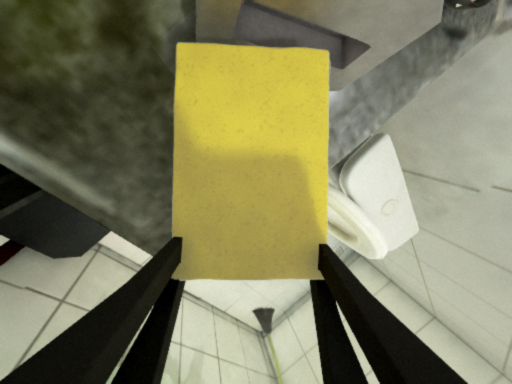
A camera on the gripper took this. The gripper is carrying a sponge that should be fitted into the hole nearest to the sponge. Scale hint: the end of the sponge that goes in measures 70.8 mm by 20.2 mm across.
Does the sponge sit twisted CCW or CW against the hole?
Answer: It sits twisted 17° CCW.
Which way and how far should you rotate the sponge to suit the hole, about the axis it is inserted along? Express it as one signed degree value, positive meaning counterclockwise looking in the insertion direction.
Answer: -17°
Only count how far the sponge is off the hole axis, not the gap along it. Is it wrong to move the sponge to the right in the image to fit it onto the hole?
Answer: No
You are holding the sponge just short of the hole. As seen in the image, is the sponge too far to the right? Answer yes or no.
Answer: No
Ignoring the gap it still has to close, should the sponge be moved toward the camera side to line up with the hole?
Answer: No
